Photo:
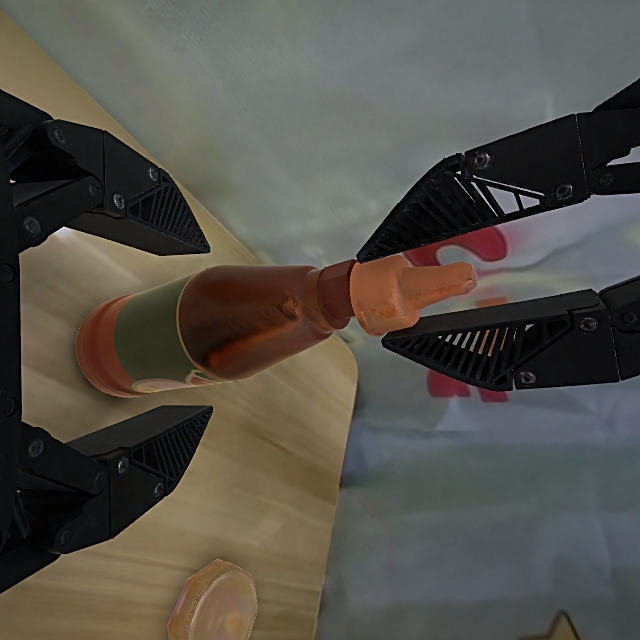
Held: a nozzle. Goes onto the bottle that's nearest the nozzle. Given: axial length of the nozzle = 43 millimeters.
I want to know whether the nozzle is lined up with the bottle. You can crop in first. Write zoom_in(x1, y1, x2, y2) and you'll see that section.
zoom_in(300, 200, 510, 410)
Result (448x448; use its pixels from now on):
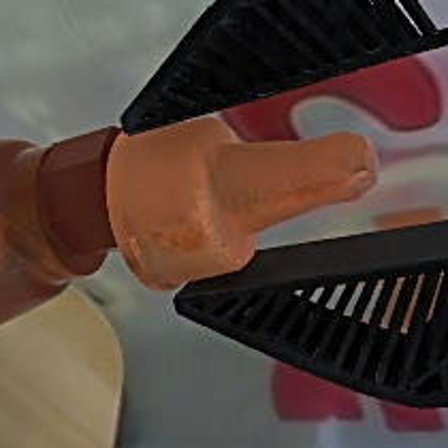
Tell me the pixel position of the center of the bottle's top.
(133, 185)
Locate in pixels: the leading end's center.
(146, 210)
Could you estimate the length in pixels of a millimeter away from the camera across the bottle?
2.4
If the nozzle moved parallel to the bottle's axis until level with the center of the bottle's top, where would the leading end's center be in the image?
(134, 213)
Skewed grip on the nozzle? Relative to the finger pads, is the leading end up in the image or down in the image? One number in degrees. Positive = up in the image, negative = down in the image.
-0.6
